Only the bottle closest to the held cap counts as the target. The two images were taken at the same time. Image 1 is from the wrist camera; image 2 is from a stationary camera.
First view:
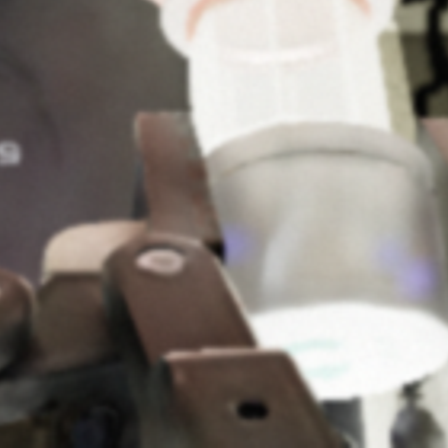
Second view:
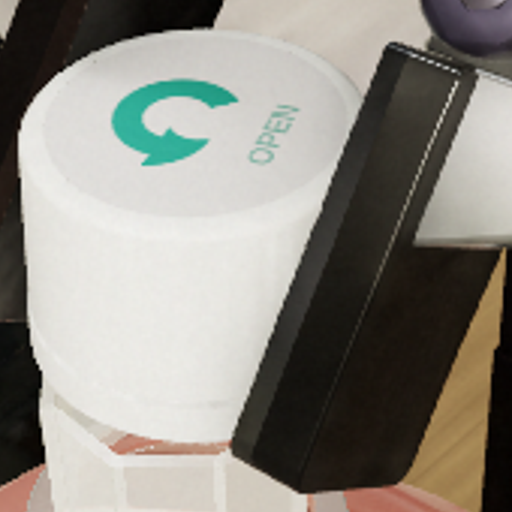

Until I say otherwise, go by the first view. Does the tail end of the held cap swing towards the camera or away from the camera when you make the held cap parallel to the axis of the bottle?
away
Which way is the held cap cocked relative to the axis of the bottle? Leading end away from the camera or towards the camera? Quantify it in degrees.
away, 4.3 degrees
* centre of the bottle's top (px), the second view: (172, 368)
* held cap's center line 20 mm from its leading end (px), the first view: (326, 331)
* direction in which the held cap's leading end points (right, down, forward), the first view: [-0.01, -0.77, 0.64]
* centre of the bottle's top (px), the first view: (293, 160)
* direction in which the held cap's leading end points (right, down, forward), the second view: [0.12, 0.73, 0.68]
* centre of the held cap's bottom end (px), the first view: (308, 181)
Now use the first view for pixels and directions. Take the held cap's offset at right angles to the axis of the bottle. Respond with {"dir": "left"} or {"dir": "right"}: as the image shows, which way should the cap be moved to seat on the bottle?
{"dir": "left"}
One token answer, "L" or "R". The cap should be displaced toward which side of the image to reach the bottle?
L
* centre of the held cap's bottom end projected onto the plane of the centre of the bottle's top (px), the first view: (304, 151)
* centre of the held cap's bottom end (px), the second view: (198, 324)
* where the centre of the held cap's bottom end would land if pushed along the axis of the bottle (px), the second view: (200, 356)
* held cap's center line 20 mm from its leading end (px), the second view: (195, 150)
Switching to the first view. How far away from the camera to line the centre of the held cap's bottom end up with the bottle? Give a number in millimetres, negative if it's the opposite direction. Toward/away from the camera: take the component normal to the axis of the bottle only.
2.5
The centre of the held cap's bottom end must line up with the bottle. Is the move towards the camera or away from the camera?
away
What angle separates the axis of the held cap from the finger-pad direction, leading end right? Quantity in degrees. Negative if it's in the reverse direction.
-0.1
